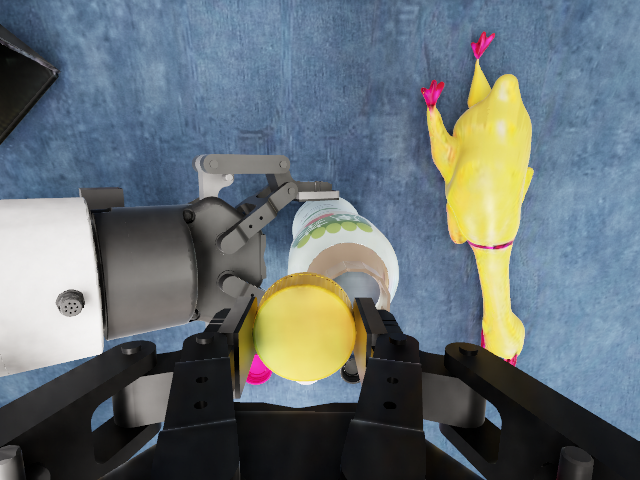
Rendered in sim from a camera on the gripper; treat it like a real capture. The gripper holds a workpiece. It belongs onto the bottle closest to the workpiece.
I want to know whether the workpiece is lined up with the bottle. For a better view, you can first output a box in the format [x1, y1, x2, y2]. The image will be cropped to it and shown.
[150, 80, 470, 400]
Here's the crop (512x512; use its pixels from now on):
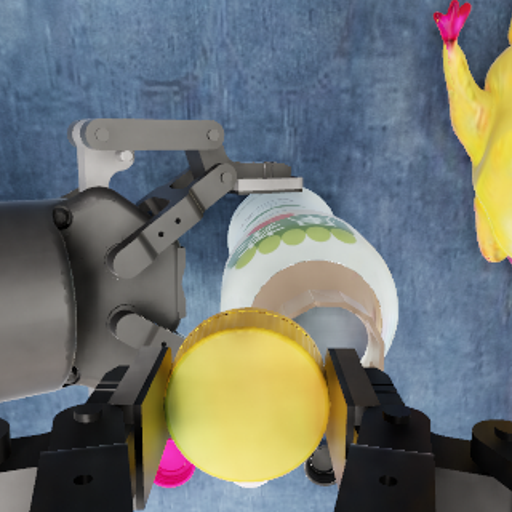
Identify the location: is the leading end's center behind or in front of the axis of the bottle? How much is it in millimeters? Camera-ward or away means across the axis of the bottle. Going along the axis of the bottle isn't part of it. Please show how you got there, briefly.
Leading end at (249, 380), bottle at (327, 358)
Gap along the axis ≈ 15.2 mm
Pushed straight on, it lands at (247, 359)
Its miss has a component of 18.4 px toward the viewer
Scale that way ≈ 3.37 px/mm
Offset = 18.4 / 3.37 = 5.5 mm
Answer: 5.5 mm in front
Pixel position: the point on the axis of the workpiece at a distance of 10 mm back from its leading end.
(247, 396)
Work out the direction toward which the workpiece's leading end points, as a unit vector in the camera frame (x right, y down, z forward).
[-0.01, -0.18, 0.98]
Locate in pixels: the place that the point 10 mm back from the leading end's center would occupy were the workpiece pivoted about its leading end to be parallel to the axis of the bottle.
(250, 396)
